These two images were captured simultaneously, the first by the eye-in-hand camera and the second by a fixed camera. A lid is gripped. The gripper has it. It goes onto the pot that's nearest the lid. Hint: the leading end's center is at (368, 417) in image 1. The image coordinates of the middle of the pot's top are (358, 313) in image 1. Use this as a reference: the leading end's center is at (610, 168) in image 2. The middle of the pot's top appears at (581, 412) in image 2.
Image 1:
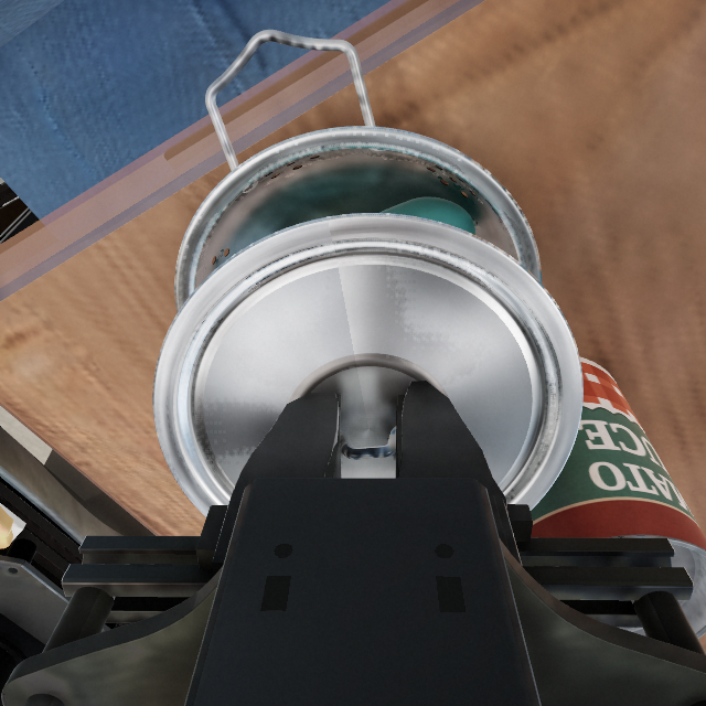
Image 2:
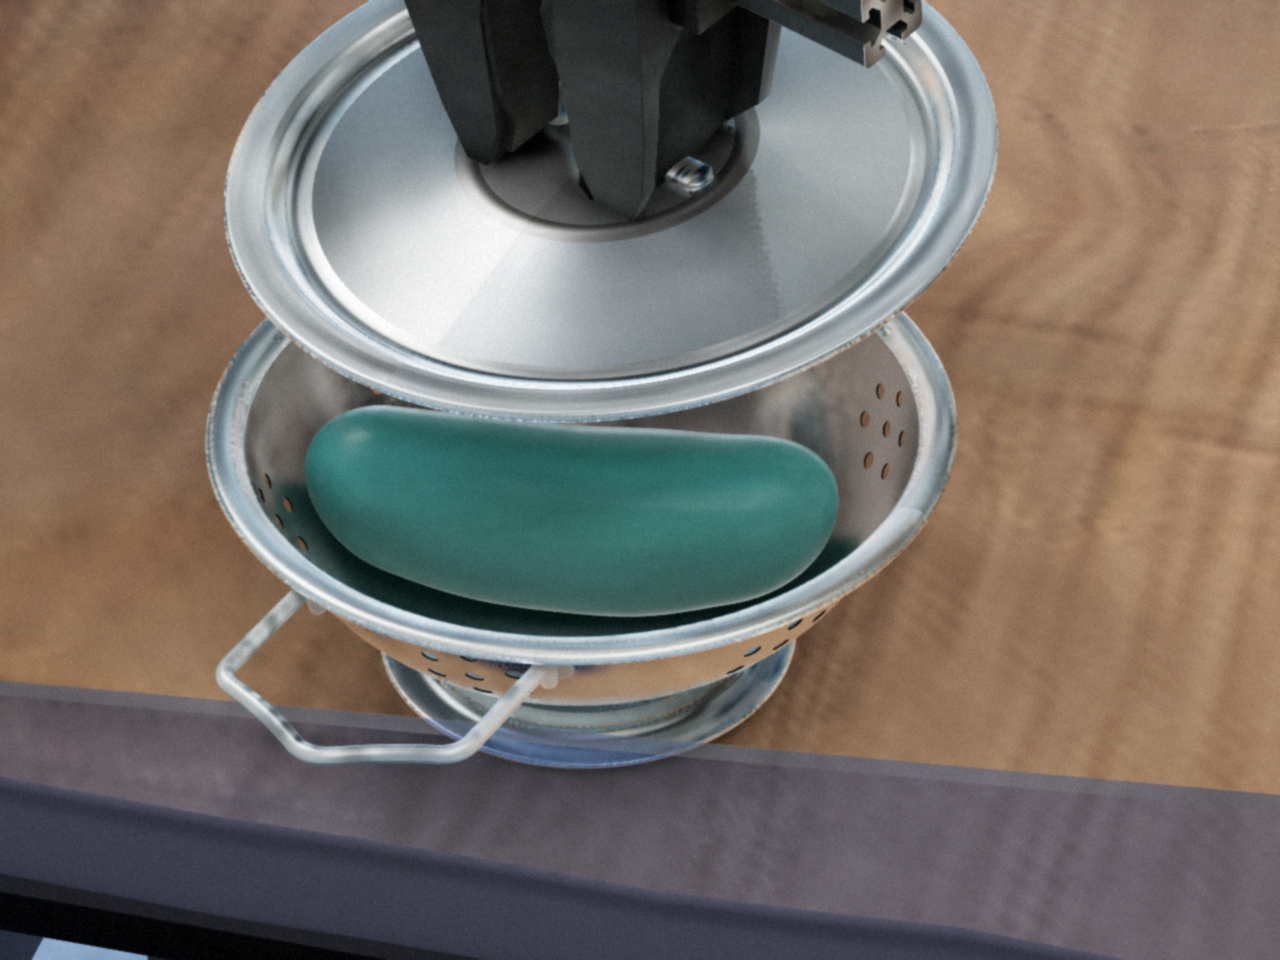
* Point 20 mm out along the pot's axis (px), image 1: (361, 355)
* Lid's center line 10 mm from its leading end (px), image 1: (369, 442)
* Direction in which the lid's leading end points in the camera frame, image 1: [-0.02, -0.47, 0.88]
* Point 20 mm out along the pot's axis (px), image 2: (578, 290)
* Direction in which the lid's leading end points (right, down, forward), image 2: [0.11, 0.72, 0.68]
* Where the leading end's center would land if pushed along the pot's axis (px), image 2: (615, 383)
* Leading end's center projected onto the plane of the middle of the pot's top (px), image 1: (363, 336)
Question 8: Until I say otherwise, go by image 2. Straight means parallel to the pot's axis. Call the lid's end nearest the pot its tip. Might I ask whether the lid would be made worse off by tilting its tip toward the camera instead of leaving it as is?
No
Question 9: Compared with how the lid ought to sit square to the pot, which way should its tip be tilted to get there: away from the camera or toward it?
Toward it
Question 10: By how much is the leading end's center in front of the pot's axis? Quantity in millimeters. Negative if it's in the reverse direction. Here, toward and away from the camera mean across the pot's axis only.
-6.5
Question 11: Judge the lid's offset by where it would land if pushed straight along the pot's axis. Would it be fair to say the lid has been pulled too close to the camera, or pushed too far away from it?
pushed
